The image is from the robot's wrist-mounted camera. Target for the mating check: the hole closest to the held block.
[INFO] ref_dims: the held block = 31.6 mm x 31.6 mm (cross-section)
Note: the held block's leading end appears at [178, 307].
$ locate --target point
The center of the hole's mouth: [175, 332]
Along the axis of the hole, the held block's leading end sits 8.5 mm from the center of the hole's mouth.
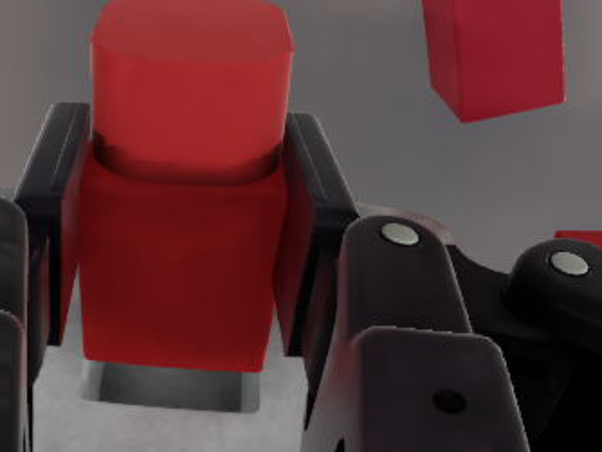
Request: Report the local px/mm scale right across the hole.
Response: 5.0
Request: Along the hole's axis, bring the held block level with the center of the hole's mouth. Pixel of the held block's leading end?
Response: [176, 330]
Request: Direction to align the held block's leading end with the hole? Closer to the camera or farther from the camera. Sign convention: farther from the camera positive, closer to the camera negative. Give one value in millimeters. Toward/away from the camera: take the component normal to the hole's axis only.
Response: 0
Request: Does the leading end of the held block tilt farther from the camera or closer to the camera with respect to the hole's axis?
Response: Closer
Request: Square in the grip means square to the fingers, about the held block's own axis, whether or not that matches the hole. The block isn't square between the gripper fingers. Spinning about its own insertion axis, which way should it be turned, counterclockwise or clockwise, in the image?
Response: counterclockwise
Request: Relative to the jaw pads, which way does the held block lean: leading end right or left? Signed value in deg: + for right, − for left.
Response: 2
